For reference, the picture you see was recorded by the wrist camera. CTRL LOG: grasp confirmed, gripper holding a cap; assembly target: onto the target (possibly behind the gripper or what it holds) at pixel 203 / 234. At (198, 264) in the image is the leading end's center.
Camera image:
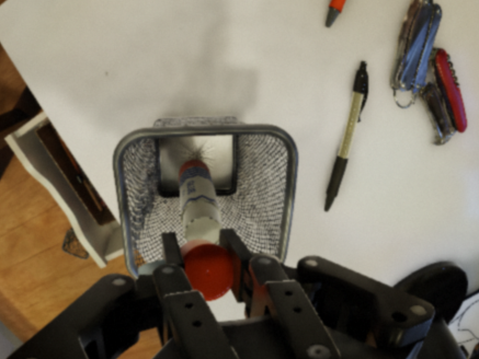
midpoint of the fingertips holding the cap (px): (197, 249)
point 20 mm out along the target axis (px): (206, 253)
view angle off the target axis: 32°
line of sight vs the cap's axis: 14°
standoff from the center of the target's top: 29.6 mm
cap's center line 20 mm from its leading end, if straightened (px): (200, 290)
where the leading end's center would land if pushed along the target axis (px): (195, 234)

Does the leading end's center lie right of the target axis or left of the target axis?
left

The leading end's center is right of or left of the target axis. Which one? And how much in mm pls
left, 4.6 mm

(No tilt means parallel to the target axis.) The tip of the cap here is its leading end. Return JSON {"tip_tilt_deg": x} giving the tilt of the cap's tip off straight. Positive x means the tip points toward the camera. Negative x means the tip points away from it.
{"tip_tilt_deg": -27}

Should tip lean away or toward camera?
toward

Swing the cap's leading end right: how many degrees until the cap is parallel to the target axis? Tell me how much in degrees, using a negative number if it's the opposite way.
10

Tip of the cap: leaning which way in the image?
Left
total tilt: 28°
